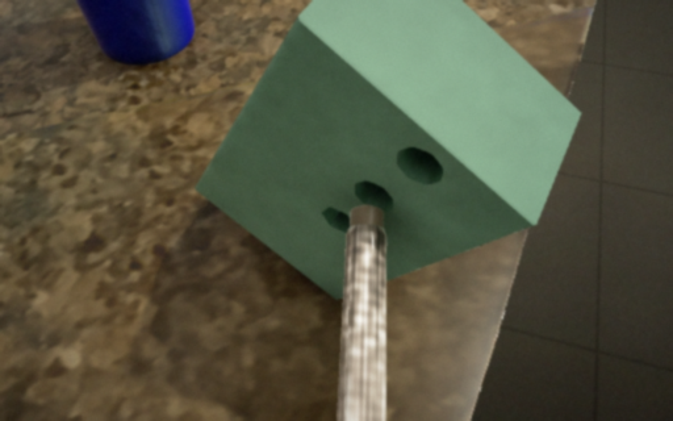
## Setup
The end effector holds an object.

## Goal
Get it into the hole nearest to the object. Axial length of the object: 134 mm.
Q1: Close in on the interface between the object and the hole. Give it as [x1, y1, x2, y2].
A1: [230, 150, 430, 350]
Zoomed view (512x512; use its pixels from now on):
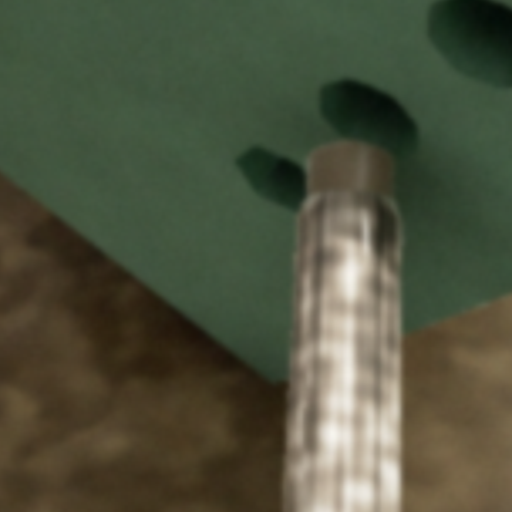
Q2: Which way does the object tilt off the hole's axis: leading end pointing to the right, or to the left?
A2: Left
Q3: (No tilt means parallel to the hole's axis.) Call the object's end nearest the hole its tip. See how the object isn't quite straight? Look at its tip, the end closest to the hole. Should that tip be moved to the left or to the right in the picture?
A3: Right
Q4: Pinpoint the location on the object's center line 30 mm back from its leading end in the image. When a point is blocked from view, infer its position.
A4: (342, 451)
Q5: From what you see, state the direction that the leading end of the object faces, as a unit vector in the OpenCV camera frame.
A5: [0.05, -0.93, 0.36]
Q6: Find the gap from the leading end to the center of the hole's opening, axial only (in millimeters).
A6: 3 mm
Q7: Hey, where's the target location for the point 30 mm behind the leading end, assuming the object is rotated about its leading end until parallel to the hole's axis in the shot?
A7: (199, 390)
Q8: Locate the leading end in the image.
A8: (351, 149)
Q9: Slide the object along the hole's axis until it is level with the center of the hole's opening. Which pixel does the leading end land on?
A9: (363, 128)
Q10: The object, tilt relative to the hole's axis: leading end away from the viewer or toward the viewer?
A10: Toward
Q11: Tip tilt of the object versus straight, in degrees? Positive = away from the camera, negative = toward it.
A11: -7°
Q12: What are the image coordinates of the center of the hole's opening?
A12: (368, 120)
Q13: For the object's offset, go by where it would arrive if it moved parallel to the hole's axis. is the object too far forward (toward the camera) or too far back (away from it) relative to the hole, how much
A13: too far back, 2 mm
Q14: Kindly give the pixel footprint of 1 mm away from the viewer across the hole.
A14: 5.5
